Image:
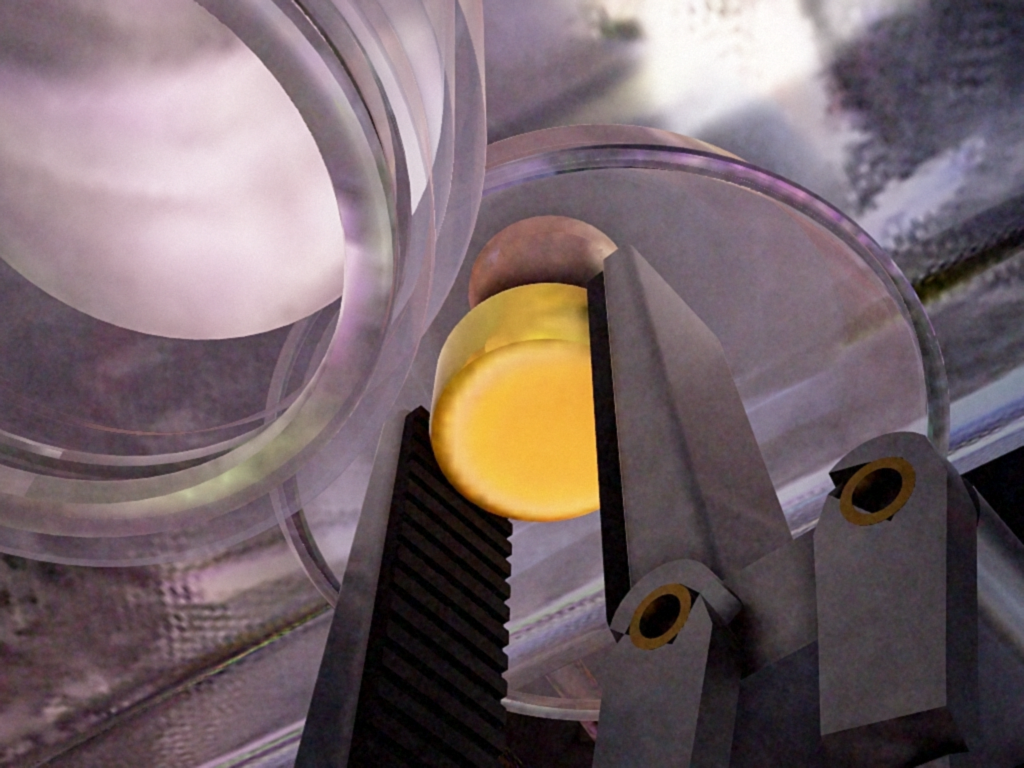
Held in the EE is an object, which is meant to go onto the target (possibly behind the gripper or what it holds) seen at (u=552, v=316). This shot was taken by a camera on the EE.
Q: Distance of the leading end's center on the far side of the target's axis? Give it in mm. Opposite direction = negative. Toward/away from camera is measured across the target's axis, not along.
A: 6.7
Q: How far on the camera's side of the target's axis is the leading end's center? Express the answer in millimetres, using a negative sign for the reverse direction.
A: -6.7
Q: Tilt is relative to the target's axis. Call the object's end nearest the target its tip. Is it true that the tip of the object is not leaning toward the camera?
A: No
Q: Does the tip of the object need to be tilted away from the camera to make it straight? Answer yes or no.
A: yes
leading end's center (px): (543, 376)
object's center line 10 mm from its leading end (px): (546, 418)
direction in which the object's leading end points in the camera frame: [-0.02, -0.58, 0.82]
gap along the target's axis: 5.6 mm
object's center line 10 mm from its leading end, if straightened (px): (546, 412)
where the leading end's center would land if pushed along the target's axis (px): (542, 358)
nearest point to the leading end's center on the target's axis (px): (553, 334)
